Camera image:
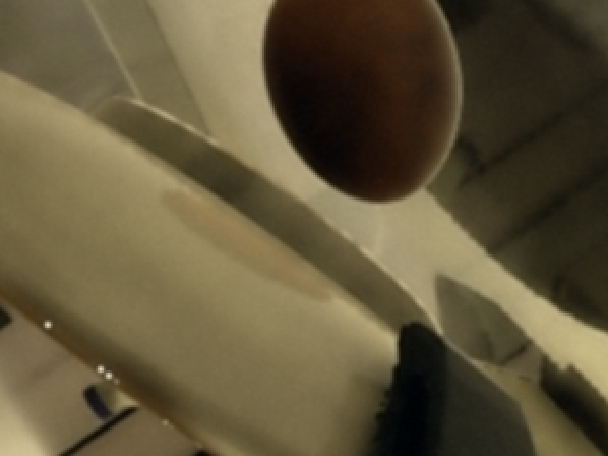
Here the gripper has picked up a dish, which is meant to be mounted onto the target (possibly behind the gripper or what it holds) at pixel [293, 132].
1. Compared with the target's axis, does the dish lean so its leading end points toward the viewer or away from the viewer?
Away

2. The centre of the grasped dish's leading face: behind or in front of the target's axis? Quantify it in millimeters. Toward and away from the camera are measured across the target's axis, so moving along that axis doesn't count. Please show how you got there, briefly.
Leading end at [274, 227], target at [293, 132]
Gap along the axis ≈ 14.8 mm
Pushed straight on, it lands at [332, 189]
Its miss has a component of 1.8 px toward the viewer
Scale that way ≈ 1.03 px/mm
Offset = 1.8 / 1.03 = 1.7 mm
=> 1.7 mm in front

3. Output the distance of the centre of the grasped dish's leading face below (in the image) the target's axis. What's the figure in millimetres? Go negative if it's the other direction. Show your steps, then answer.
Leading end at [274, 227], target at [293, 132]
Gap along the axis ≈ 14.8 mm
Pushed straight on, it lands at [332, 189]
Its miss has a component of 69.0 px toward the bottom of the picture
Scale that way ≈ 4.67 px/mm
Offset = 69.0 / 4.67 = 14.8 mm
=> 14.8

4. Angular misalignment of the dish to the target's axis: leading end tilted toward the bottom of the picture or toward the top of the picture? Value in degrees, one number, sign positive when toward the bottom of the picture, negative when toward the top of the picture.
-20

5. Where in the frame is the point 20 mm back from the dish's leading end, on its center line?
[218, 304]

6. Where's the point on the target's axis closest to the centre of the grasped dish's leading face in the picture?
[235, 169]

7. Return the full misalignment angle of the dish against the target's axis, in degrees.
20
